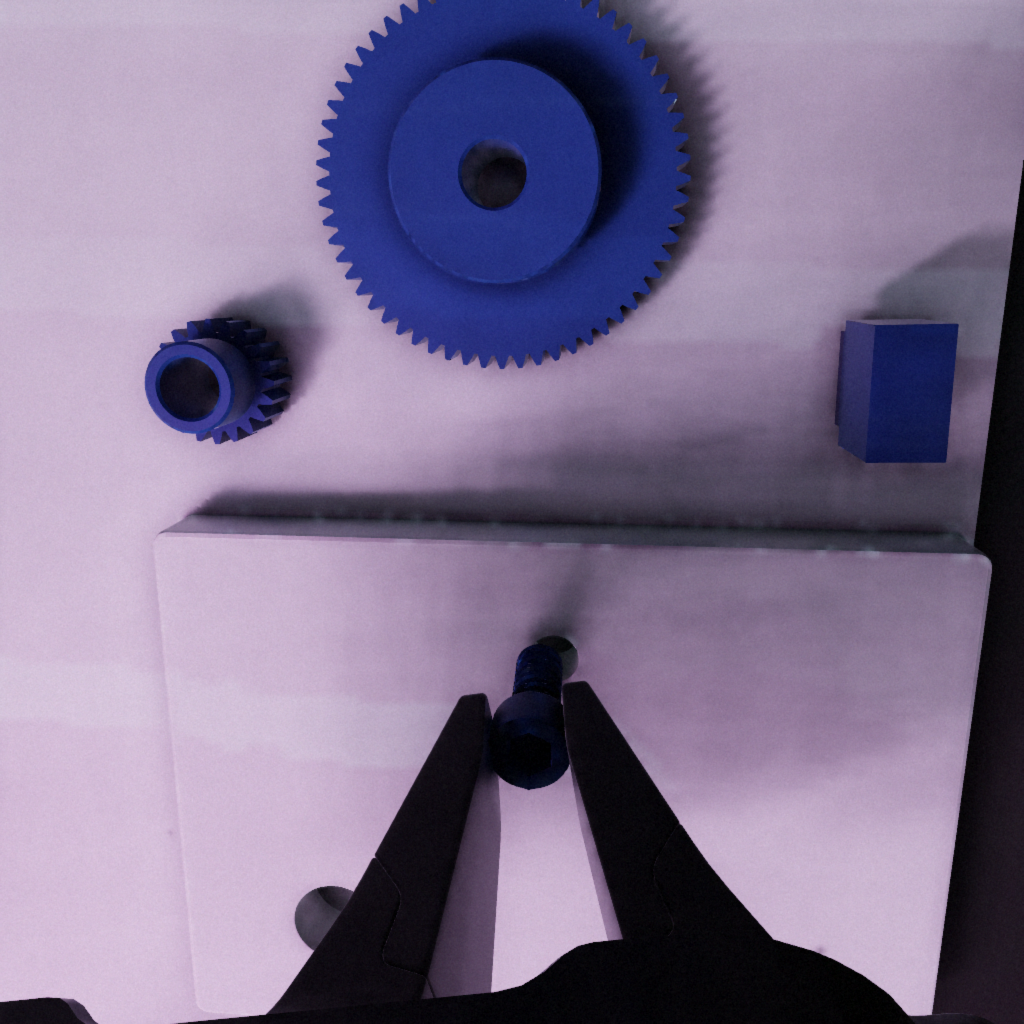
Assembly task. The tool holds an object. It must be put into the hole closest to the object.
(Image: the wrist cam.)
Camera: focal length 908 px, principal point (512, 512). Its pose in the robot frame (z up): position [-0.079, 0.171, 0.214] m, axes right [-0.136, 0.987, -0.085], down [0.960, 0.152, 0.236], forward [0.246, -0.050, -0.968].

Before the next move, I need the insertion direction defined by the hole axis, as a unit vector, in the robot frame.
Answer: [0.00, 0.00, -1.00]
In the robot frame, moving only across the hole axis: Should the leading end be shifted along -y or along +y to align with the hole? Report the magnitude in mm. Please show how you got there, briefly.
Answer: Move right ≈ 2.4 mm, along [-0.03, 1.00, 0.00]
Move to the far side ≈ 0.2 mm, along [1.00, 0.03, 0.00]
y: 2.4 × 1.0 + 0.2 × 0.03 = 2.4 mm
So: 2.4 mm +y
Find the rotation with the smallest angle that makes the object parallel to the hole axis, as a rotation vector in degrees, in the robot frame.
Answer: [1, -5, 0]
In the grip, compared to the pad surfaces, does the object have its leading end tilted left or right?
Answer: Right
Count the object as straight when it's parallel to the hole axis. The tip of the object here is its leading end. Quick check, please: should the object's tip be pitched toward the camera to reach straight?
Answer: No
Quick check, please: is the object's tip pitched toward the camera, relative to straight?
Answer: Yes
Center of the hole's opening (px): (553, 659)
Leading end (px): (539, 663)
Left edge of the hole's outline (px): (529, 656)
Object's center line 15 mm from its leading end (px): (534, 706)
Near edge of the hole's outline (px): (556, 636)
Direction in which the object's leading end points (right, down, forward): [0.08, -0.32, 0.94]
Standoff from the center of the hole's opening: 2.9 mm
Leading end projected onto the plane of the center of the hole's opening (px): (540, 656)
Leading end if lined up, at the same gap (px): (552, 665)
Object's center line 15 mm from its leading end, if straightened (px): (534, 699)
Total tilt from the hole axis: 5°
